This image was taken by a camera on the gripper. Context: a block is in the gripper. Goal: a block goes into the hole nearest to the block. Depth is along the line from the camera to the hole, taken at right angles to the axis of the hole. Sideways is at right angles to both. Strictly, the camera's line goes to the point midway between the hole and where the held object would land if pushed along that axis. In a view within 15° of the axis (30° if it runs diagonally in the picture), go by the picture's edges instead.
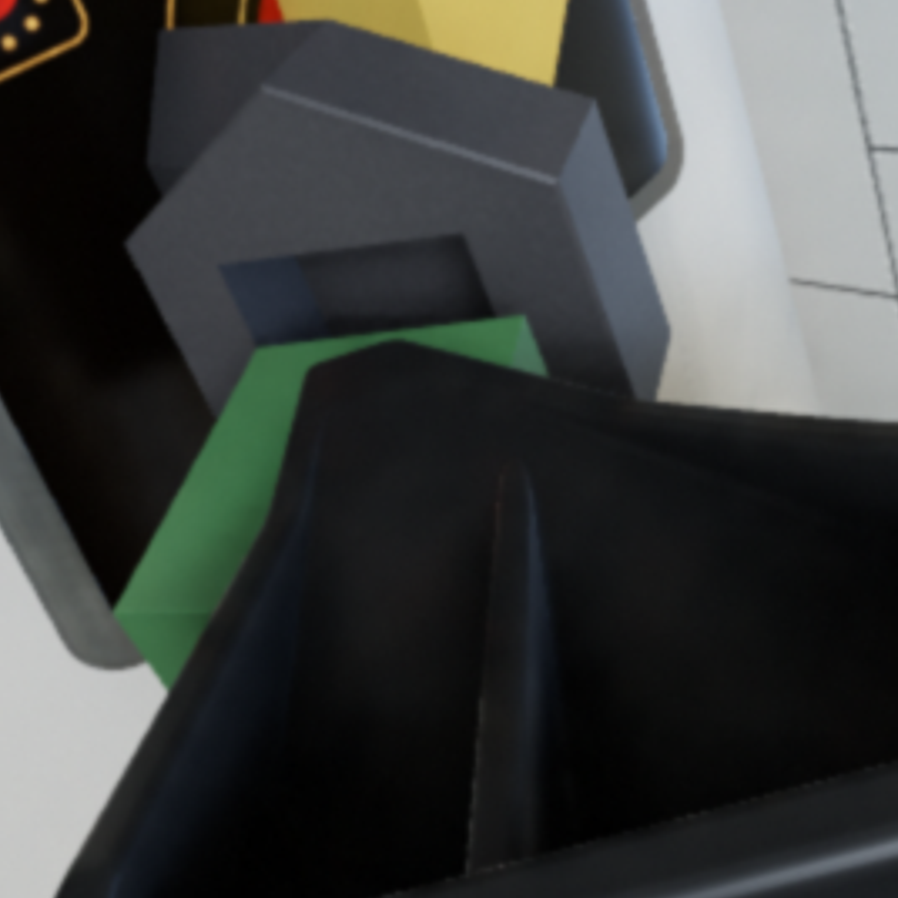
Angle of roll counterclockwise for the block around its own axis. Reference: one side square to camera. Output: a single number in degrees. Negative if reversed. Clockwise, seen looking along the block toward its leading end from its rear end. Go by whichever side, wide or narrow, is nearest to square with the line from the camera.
34.6
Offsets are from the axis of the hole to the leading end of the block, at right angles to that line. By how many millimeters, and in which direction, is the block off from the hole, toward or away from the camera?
7 mm toward the camera
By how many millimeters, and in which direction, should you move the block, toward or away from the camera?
7 mm away from the camera
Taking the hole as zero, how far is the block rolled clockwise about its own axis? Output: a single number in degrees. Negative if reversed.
0.7
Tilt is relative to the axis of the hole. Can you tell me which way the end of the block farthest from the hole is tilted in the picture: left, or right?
Right
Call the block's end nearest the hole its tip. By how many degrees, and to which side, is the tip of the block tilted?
5.3° to the left
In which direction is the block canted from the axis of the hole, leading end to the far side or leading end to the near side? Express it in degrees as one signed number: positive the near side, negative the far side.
0.3
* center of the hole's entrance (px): (370,335)
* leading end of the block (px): (421,410)
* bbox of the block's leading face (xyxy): [257, 314, 589, 490]
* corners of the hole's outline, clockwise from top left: (216,265), (462,233), (532,409), (293,421)
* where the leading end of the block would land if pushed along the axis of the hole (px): (455,339)
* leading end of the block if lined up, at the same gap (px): (331,403)
